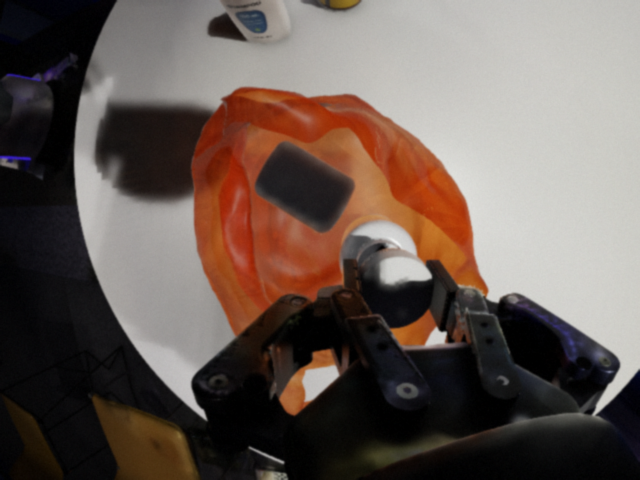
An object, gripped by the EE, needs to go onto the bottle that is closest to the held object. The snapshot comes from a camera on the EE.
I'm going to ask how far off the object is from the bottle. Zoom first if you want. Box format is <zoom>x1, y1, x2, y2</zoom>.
<zoom>320, 220, 450, 350</zoom>
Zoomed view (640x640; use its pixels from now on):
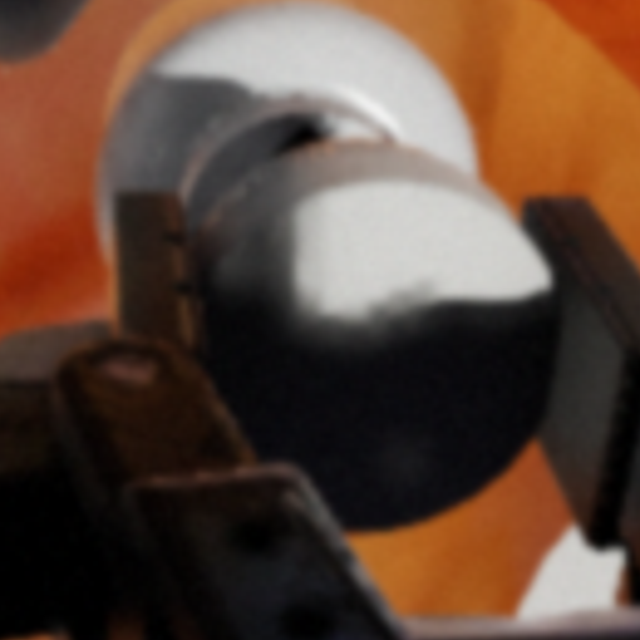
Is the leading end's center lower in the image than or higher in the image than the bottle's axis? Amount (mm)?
1 mm higher
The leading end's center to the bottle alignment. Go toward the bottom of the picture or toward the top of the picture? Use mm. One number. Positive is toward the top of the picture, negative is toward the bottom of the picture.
-1
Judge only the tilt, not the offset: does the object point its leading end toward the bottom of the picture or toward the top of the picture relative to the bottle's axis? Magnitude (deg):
9° up
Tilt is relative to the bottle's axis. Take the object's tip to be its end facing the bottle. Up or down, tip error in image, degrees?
Up 9°
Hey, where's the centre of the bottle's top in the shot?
(305, 236)
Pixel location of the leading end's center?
(347, 298)
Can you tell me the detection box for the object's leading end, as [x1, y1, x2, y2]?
[181, 138, 509, 444]
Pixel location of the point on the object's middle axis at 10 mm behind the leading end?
(363, 339)
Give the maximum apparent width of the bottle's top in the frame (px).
250
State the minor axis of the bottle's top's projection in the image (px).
238
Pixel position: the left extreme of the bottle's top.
(178, 234)
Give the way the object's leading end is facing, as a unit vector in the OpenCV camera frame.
[0.04, -0.30, 0.95]
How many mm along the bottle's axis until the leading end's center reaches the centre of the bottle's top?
Can't tell exactly from nearly end-on: about 24 to 45 mm. A look from the side would help.
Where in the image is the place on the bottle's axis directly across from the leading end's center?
(333, 305)
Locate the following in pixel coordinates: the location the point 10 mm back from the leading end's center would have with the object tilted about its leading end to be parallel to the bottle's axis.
(359, 324)
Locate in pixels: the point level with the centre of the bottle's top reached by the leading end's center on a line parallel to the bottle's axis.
(316, 230)
